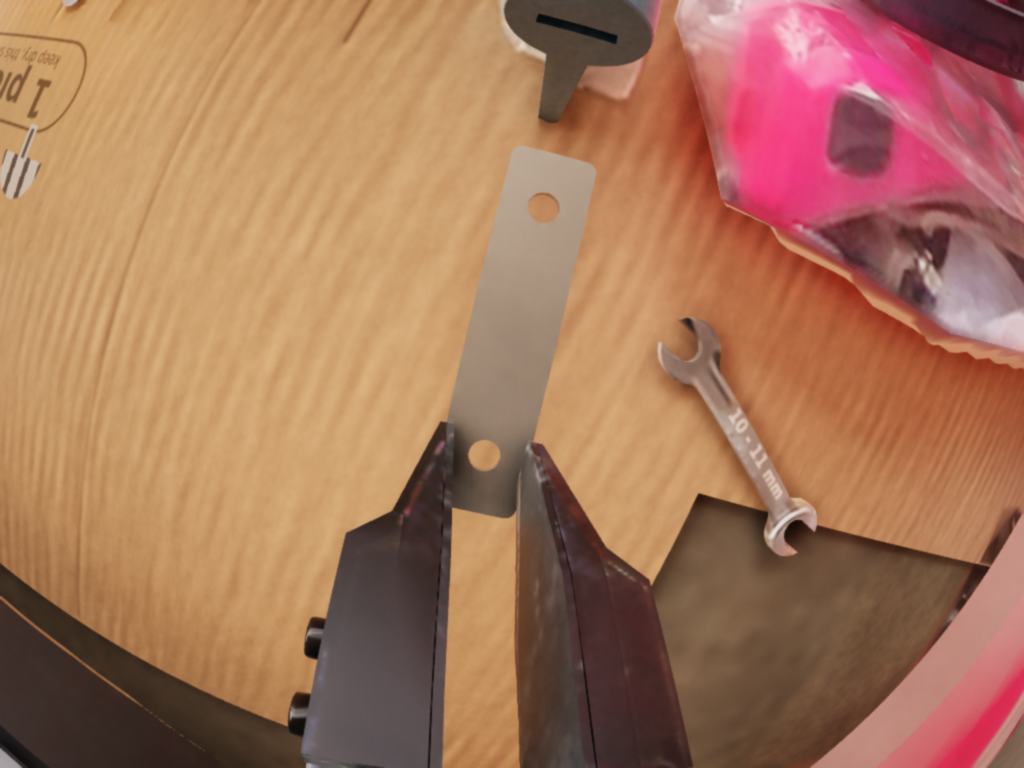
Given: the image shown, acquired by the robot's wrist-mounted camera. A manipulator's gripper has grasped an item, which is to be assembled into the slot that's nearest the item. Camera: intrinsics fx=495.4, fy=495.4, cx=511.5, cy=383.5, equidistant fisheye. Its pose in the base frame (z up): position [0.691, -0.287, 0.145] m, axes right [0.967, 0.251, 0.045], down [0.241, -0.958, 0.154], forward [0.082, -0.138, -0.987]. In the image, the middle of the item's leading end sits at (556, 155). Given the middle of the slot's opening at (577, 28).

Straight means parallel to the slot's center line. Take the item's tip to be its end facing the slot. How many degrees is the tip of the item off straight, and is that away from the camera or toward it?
4°, away from the camera

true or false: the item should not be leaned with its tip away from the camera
true

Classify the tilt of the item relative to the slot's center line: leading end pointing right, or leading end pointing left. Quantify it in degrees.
Left, 1°

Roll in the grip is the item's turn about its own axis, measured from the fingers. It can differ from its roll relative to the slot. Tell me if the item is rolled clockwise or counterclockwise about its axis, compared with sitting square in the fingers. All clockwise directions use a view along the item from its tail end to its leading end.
Counterclockwise

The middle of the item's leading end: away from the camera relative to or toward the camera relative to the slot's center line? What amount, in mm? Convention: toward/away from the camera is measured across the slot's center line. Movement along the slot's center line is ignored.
Toward, 5.2 mm

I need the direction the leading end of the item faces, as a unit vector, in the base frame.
[-0.02, 1.00, -0.07]

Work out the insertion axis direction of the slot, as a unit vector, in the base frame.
[0.00, 1.00, 0.00]

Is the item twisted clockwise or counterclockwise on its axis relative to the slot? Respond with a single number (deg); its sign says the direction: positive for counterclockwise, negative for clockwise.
0
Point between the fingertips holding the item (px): (487, 437)
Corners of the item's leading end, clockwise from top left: (514, 143), (597, 165), (595, 168), (514, 146)
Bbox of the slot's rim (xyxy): [535, 13, 619, 44]
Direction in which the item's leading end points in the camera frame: [0.23, -0.97, -0.07]
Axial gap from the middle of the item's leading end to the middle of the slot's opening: 32.9 mm
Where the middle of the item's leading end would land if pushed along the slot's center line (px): (593, 19)
